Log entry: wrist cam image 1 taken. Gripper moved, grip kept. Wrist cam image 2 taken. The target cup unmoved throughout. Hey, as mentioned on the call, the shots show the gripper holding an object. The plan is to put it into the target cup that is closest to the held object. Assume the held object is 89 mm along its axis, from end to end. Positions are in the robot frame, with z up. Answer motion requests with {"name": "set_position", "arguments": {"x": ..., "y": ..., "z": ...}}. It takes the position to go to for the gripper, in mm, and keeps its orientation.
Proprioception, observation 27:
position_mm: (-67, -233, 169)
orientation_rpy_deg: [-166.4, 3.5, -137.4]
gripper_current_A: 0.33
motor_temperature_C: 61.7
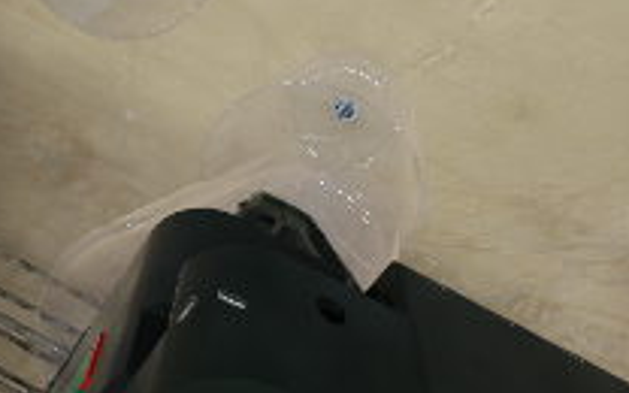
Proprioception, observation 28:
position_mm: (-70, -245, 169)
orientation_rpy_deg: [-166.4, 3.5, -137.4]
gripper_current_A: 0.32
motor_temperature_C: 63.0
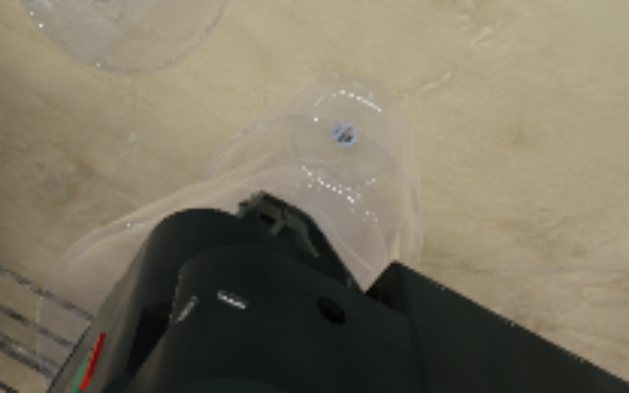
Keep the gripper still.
{"name": "set_position", "arguments": {"x": -70, "y": -245, "z": 169}}
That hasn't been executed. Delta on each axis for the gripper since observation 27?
(-3, -12, 0)
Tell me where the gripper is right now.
(-70, -245, 169)
